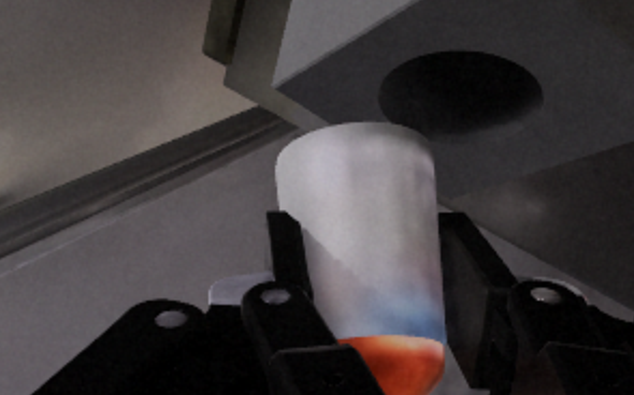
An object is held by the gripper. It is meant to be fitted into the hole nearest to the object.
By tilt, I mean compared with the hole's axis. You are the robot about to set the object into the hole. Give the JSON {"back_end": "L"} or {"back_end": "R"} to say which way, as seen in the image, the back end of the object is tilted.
{"back_end": "R"}
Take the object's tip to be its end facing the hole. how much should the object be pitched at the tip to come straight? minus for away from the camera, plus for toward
-5°
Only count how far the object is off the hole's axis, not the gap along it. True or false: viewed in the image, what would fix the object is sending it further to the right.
True
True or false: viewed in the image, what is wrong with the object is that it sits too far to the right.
False
